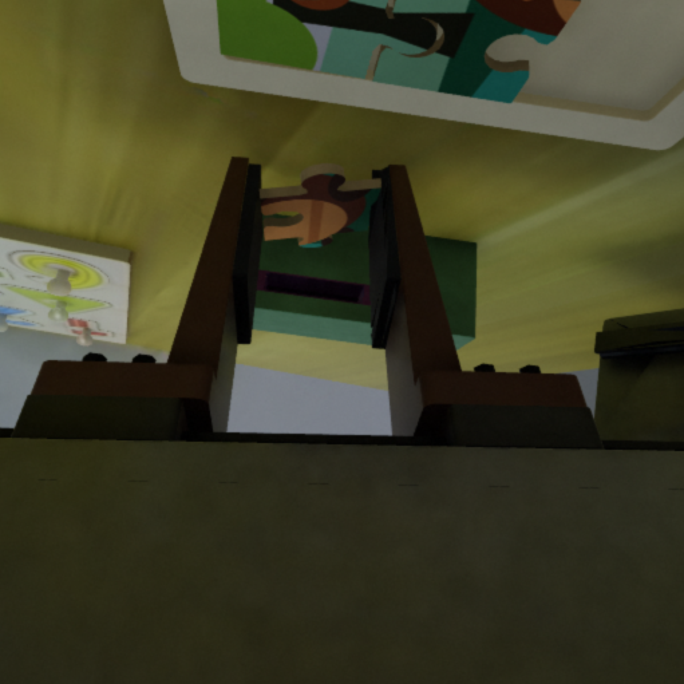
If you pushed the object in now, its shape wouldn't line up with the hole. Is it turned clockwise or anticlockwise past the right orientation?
It's turned anticlockwise past it.
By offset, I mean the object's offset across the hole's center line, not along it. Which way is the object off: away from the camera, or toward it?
away
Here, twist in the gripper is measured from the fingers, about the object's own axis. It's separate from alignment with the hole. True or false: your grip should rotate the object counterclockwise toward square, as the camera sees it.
False
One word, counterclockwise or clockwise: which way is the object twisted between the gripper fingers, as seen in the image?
counterclockwise
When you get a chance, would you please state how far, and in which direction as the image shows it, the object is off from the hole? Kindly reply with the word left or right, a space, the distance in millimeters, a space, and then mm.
left 2.8 mm
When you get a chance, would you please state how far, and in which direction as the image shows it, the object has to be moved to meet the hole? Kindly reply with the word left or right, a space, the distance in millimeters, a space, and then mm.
right 2.8 mm
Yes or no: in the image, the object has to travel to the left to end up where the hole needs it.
No
